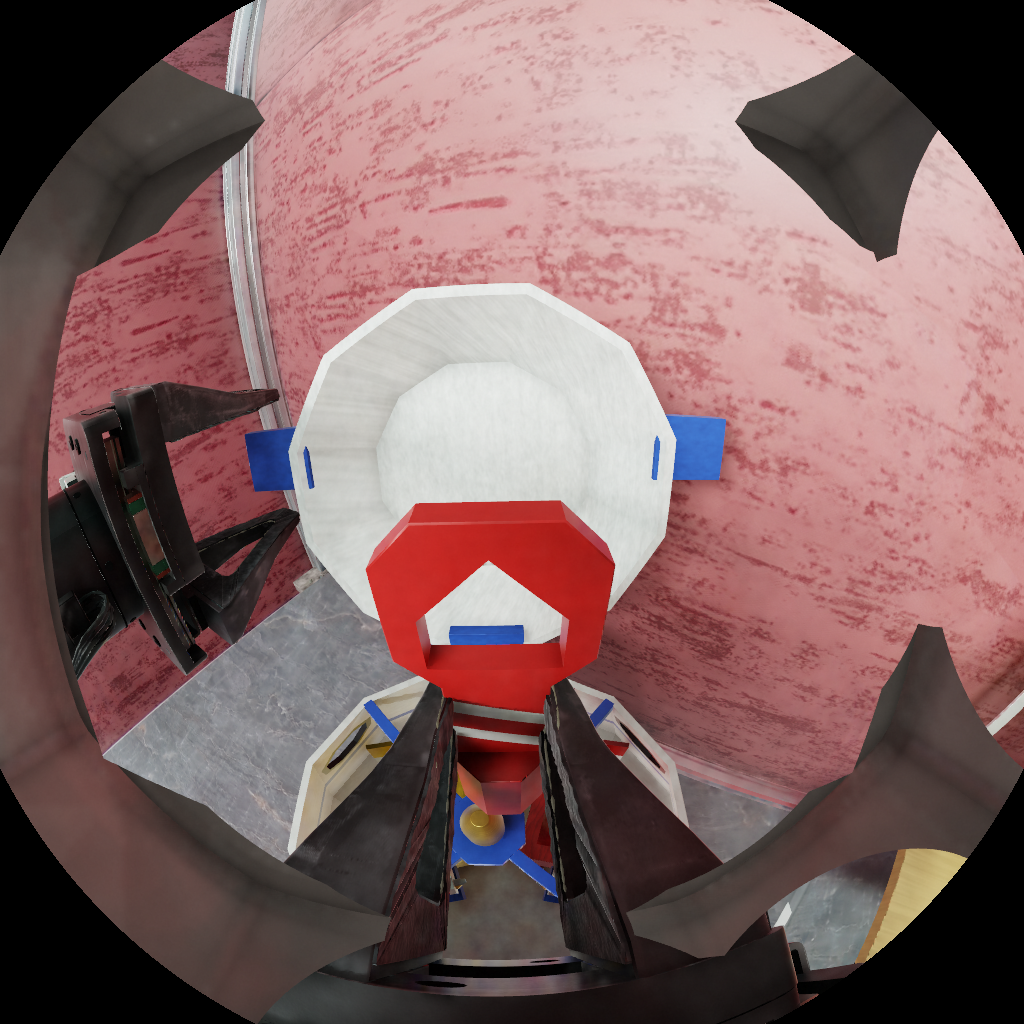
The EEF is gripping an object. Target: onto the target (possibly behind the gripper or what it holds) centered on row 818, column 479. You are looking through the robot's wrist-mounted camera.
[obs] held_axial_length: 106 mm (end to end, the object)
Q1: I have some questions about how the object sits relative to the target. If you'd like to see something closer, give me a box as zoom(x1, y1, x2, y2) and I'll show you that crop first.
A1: zoom(420, 730, 550, 860)
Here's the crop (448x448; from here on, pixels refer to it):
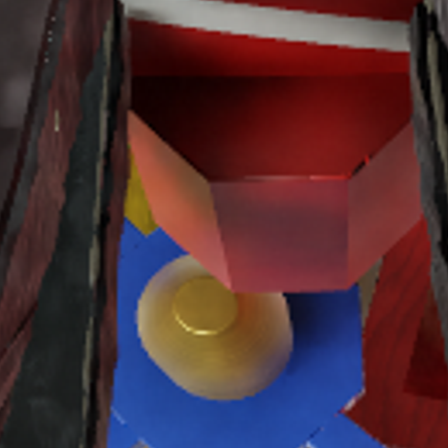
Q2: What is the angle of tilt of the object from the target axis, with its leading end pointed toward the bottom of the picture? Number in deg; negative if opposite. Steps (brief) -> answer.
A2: Leading end at (287, 176)
30 mm back along its center line: (278, 50)
If it were straight, that would be at (275, 85)
The difference has a component of 36.0 px toward the top of the picture
At about 10.81 px/mm, that's 36.0 / 10.81 = 3.3 mm
Its tail end leans asin(3.3 / 30) = 6° that way, so its leading end points toward the bottom of the picture
So: 6
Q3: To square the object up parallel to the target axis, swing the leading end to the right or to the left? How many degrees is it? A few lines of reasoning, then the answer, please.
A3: Leading end at (287, 176)
30 mm back along its center line: (278, 50)
If it were straight, that would be at (275, 85)
The difference has a component of 1.6 px to the right
At about 12.2 px/mm, that's 1.6 / 12.2 = 0.1 mm
Its tail end leans asin(0.1 / 30) = 0° that way
So: 0°
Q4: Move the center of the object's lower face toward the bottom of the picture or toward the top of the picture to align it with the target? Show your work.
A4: Leading end at (287, 176), target at (206, 305)
Gap along the axis ≈ 16.1 mm
Pushed straight on, it lands at (292, 212)
Its miss has a component of 94.6 px toward the top of the picture
Scale that way ≈ 8.28 px/mm
Offset = 94.6 / 8.28 = 11.4 mm
So: down
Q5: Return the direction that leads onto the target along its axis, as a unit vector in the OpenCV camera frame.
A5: [0.01, 0.81, 0.58]
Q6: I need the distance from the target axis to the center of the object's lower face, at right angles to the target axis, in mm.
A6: 14.6 mm
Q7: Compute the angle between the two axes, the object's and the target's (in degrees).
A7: 6°
